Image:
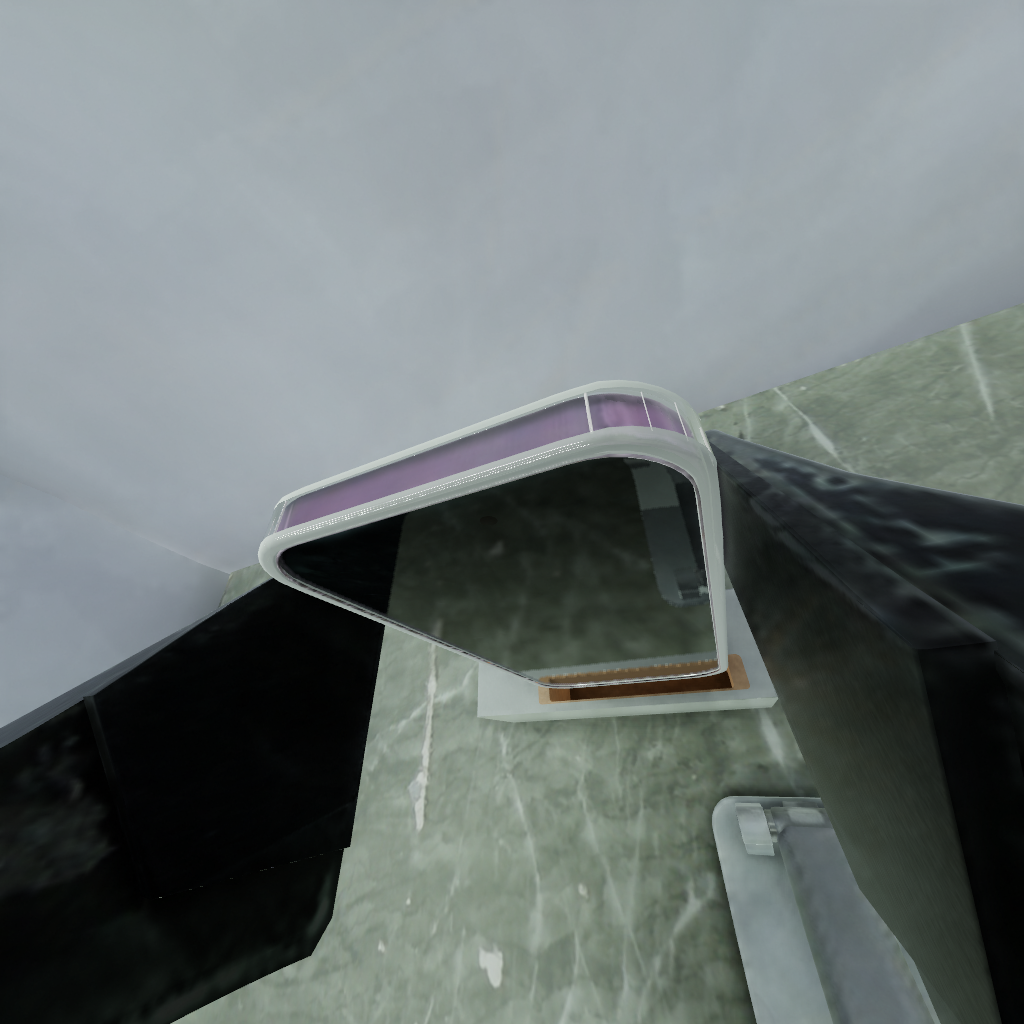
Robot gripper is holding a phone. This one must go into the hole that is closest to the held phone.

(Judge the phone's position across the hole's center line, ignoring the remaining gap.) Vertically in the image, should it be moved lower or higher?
Lower
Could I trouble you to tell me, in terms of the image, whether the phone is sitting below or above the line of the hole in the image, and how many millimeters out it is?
Above, 4 mm
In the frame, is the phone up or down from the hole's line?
It's up from the line in the frame.
